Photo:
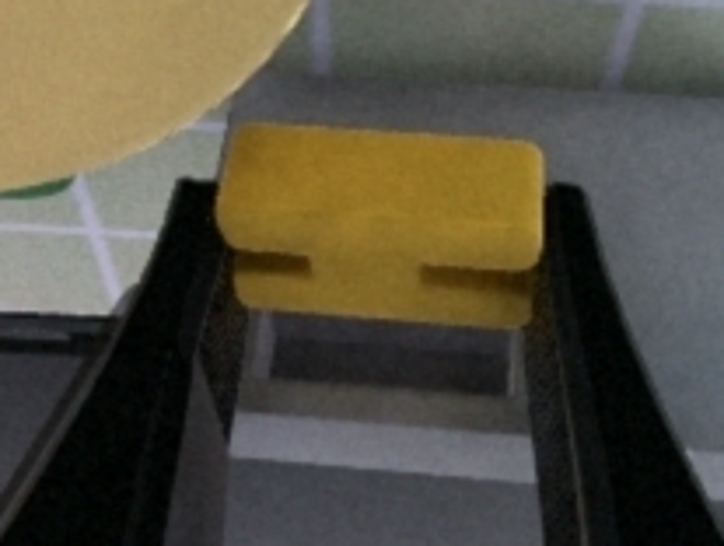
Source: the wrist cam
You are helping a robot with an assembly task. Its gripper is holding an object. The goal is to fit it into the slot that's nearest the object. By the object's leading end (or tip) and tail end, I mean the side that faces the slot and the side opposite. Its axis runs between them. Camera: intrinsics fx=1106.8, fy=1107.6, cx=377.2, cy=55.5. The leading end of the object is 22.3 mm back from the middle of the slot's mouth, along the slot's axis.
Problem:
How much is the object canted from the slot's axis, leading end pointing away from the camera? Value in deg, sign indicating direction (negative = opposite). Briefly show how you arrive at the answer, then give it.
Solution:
If it were straight, the object would be seen about 28° from end-on
It's seen about 29° from end-on
Its tail end leans 29 - 28 = 1° farther from the camera, so its leading end points closer to the camera
Answer: -1
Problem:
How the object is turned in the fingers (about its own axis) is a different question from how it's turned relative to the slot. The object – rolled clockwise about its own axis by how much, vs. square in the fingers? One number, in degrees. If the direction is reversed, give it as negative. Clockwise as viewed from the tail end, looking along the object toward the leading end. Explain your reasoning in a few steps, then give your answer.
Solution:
Across its leading end, its midline runs from [248, 267] to [526, 289]
Square in the fingers, that would run from [246, 277] to [526, 280]
So it's rolled about 4° clockwise
Answer: 4
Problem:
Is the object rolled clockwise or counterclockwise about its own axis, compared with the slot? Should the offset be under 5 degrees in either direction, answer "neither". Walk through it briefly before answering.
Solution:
Across its leading end, its midline runs from [248, 267] to [526, 289]
Matched to the slot, that would run from [247, 269] to [526, 288]
So it's rolled about 1° clockwise
Answer: neither
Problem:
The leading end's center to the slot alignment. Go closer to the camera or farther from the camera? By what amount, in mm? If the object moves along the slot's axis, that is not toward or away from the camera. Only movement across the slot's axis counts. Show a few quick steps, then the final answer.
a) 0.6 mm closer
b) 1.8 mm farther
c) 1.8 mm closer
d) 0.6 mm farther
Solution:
Leading end at [385, 278], slot at [385, 344]
Gap along the axis ≈ 22.3 mm
Pushed straight in, it lands at [389, 357]
Its miss has a component of 12.9 px closer to the camera
Scale that way ≈ 7.01 px/mm
Offset = 12.9 / 7.01 = 1.8 mm
Answer: b
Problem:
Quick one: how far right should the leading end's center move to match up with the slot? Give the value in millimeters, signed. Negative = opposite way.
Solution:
-0.5
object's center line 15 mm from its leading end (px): [381, 210]
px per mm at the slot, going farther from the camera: 7.0
